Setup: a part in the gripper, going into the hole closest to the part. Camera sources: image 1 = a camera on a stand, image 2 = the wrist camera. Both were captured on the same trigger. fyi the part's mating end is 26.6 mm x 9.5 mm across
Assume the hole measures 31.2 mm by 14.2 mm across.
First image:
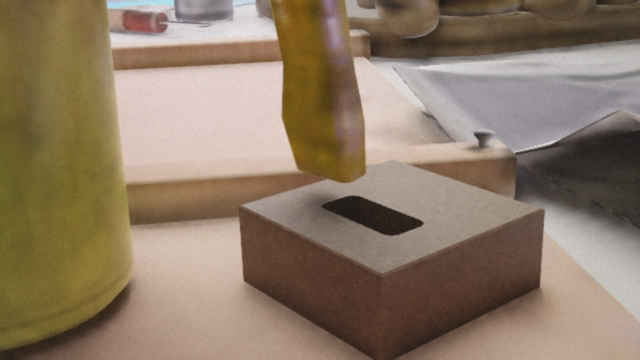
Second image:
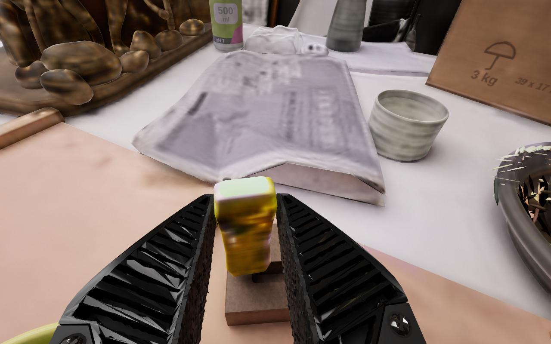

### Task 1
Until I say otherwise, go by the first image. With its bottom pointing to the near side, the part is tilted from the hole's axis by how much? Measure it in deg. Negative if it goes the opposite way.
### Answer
-7.2
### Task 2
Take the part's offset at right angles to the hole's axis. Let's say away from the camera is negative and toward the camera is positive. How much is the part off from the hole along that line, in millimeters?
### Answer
-13 mm
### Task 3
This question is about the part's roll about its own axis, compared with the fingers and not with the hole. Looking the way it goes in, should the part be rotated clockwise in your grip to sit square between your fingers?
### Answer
Yes
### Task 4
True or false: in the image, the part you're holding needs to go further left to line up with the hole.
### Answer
False
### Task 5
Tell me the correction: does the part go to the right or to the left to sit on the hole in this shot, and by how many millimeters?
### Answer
To the right, 11 millimeters
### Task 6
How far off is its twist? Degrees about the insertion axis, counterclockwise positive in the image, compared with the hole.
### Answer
+6.9
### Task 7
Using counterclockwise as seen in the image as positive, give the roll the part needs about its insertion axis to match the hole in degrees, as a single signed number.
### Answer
-6.9
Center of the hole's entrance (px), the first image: (371, 214)
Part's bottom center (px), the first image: (331, 173)
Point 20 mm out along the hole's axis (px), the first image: (370, 146)
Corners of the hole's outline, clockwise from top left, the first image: (317, 205), (353, 193), (428, 223), (391, 237)
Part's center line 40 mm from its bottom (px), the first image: (308, 44)
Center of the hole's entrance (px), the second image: (274, 271)
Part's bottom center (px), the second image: (248, 267)
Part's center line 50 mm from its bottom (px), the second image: (247, 238)
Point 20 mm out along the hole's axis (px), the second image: (276, 256)
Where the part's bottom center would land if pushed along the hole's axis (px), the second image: (249, 273)
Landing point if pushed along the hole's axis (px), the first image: (332, 198)
